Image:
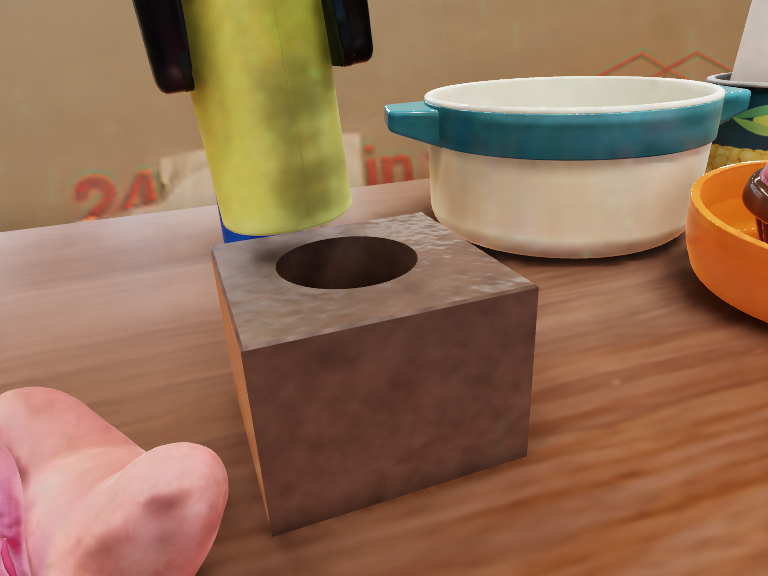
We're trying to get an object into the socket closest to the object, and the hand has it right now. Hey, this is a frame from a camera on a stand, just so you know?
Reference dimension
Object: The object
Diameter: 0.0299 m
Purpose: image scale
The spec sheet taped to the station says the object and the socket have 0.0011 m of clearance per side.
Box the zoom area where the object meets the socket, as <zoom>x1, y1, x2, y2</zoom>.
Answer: <zoom>30, 0, 500, 470</zoom>
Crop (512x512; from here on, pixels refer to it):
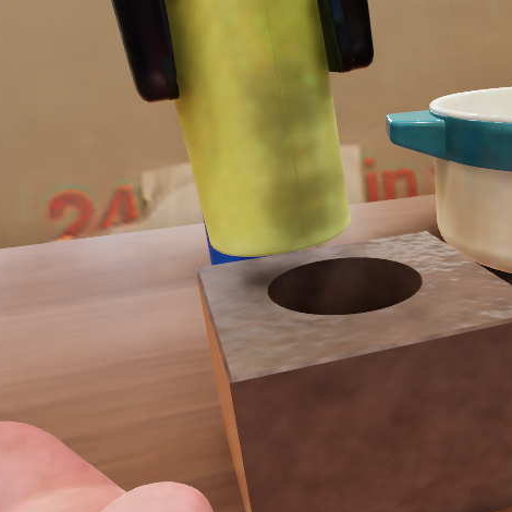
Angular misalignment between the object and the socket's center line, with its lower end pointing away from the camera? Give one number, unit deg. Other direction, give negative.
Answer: 1
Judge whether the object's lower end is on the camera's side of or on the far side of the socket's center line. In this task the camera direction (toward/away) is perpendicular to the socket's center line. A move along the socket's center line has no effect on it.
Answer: far side
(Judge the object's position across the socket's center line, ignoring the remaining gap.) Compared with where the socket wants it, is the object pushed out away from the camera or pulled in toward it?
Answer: Pushed out
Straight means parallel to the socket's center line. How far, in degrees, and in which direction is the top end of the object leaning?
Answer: 4° to the left
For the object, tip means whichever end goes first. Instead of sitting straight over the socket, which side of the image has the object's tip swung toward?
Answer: Right
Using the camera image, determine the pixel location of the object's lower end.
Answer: (281, 231)
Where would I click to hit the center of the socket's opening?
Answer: (345, 283)
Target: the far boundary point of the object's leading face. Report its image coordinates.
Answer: (282, 212)
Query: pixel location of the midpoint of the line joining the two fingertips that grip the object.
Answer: (254, 79)
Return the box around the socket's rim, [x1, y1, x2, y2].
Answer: [267, 257, 422, 315]
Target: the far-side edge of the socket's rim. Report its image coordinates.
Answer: (339, 258)
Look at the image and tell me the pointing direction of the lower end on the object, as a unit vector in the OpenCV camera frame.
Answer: [0.12, 0.89, 0.44]
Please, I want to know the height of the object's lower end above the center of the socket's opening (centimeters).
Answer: 0.92
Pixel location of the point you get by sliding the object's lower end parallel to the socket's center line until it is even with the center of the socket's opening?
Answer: (286, 272)
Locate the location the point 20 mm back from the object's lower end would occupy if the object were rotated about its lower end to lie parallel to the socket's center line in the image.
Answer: (270, 135)
